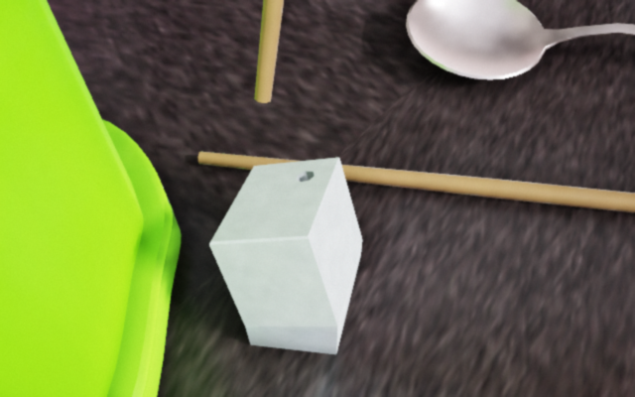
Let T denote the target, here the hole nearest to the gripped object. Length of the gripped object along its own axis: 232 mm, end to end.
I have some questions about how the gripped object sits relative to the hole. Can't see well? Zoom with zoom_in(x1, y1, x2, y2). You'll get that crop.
zoom_in(130, 0, 400, 270)
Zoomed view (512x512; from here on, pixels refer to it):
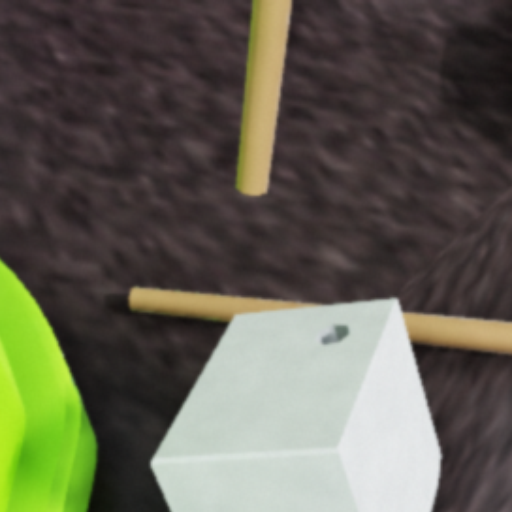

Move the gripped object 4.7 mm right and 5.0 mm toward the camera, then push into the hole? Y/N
No. Swing the gripped object's rear end 22 deg left and 6 deg away from the camera, pivoting on its leading end. Then make that move, and push it straight in.

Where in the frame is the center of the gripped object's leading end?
(251, 188)

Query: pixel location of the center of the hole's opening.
(332, 334)

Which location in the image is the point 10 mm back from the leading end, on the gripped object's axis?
(258, 124)

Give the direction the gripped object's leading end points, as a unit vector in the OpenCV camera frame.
[-0.15, 0.82, 0.56]

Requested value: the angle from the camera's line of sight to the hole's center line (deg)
60 deg

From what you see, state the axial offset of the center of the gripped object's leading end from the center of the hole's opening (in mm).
24.3 mm

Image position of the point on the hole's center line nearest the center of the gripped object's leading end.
(287, 191)

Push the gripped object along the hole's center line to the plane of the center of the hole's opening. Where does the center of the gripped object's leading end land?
(298, 328)
